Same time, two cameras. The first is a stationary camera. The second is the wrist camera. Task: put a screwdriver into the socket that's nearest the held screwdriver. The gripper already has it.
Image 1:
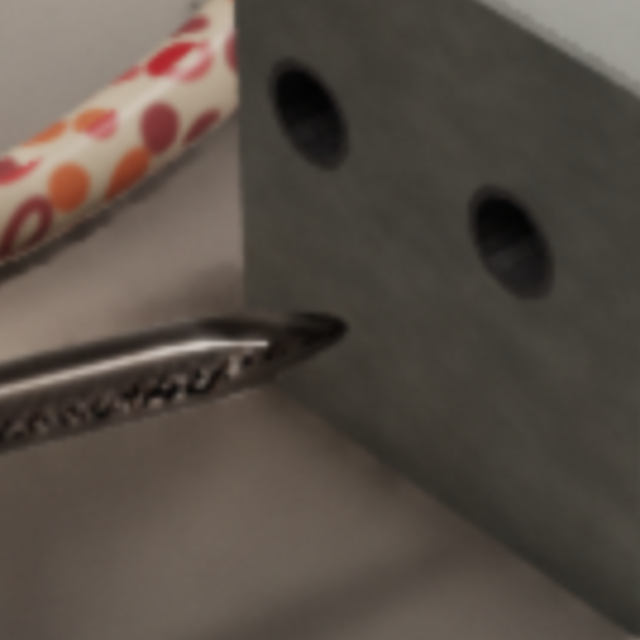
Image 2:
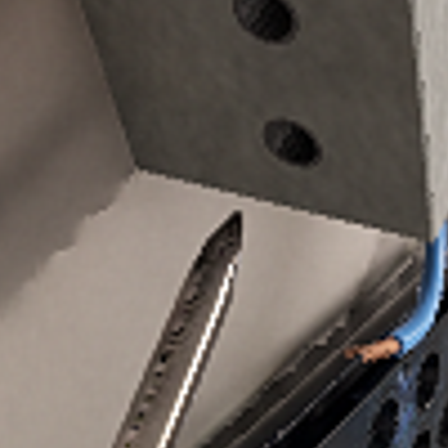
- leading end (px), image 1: (340, 327)
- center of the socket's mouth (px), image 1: (510, 243)
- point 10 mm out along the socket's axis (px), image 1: (385, 313)
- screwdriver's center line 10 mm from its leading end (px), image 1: (200, 361)
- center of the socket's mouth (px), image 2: (292, 143)
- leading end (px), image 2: (238, 215)
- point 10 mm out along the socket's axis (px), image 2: (253, 205)
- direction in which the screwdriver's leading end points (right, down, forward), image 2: [0.32, -0.67, 0.67]
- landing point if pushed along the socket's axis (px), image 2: (289, 137)
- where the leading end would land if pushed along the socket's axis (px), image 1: (499, 238)
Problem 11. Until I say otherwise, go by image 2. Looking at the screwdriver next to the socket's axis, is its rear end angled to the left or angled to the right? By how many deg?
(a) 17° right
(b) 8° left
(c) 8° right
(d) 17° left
c
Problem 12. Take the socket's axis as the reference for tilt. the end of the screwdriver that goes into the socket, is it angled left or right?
left
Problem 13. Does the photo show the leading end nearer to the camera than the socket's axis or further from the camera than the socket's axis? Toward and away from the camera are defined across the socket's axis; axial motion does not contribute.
nearer
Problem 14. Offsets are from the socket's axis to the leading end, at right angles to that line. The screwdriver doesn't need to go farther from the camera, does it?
Yes, it does.
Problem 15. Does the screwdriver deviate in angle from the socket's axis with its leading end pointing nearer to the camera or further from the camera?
further
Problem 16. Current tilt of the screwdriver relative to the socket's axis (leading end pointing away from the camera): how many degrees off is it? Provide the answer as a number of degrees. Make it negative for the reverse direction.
11
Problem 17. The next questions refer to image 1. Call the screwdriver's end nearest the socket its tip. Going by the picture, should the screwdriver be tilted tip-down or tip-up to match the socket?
tip-up
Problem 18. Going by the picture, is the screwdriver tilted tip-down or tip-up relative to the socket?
tip-down
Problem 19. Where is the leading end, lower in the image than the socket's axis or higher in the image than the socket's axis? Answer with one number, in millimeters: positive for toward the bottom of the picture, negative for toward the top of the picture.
-1
